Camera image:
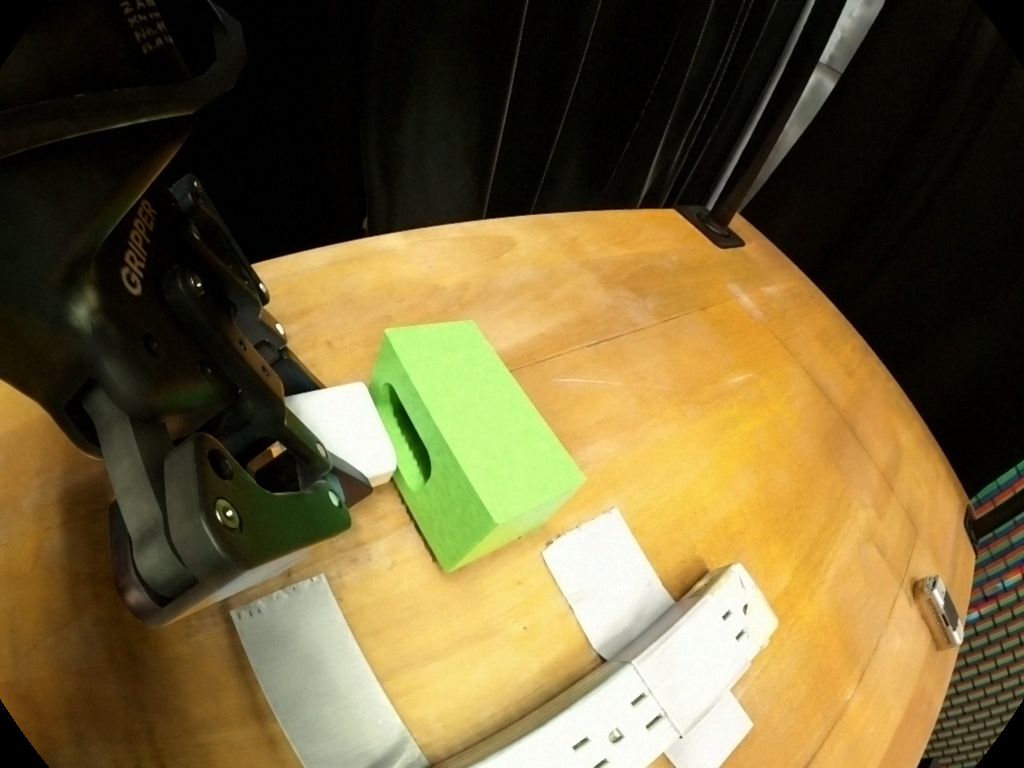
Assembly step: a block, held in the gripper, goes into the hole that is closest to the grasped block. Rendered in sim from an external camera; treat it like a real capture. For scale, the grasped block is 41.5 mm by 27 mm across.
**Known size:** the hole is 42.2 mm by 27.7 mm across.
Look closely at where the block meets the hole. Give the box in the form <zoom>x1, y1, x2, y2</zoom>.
<zoom>220, 290, 520, 590</zoom>
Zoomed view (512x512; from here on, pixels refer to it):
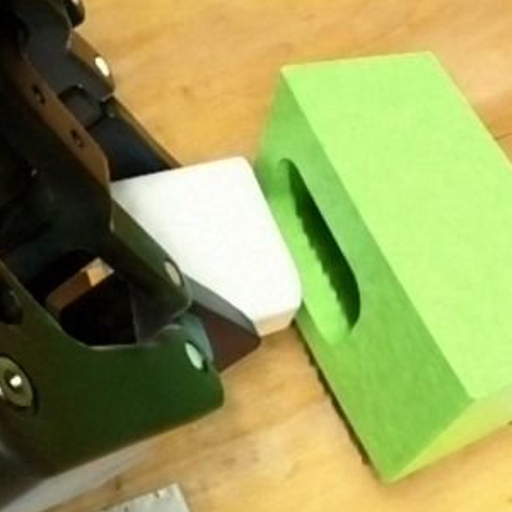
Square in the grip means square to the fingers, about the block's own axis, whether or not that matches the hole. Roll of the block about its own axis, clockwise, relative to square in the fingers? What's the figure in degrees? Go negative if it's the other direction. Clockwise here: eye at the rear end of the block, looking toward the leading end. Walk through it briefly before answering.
Across its leading end, its midline runs from x=230, y=174 to x=293, y=317
Square in the fingers, that would run from x=228, y=182 to x=296, y=310
So it's rolled about 9° clockwise
Final answer: 9
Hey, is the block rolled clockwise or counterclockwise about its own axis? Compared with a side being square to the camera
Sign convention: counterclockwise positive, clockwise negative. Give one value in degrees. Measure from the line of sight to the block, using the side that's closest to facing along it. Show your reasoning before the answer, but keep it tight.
Across its leading end, its midline runs from x=230, y=174 to x=293, y=317
Square to the camera, that would run from x=239, y=161 to x=282, y=324
So it's rolled about 24° counterclockwise
Final answer: 24
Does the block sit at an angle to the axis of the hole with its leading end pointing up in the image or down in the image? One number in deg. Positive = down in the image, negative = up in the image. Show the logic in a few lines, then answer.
Leading end at x=259, y=243
50 mm back along its center line: x=64, y=293
If it were straight, that would be at x=64, y=290
The difference has a component of 3.2 px down in the image
At about 4.56 px/mm, that's 3.2 / 4.56 = 0.7 mm
Its rear end leans asin(0.7 / 50) = 1° that way, so its leading end points up in the image
Final answer: -1
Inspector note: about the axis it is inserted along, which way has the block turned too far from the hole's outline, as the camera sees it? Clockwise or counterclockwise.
clockwise
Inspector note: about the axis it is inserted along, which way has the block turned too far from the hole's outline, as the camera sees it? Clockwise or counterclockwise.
clockwise
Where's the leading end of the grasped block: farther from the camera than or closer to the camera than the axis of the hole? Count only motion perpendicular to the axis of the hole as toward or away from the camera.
farther
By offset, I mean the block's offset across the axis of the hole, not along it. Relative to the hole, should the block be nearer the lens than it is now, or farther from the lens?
Nearer
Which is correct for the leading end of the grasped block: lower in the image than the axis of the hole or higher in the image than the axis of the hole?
higher
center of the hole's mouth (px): x=308, y=252
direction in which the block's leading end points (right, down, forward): [0.73, -0.18, 0.66]
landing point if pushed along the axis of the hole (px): x=271, y=240
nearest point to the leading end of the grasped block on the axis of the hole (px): x=295, y=256
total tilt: 1°
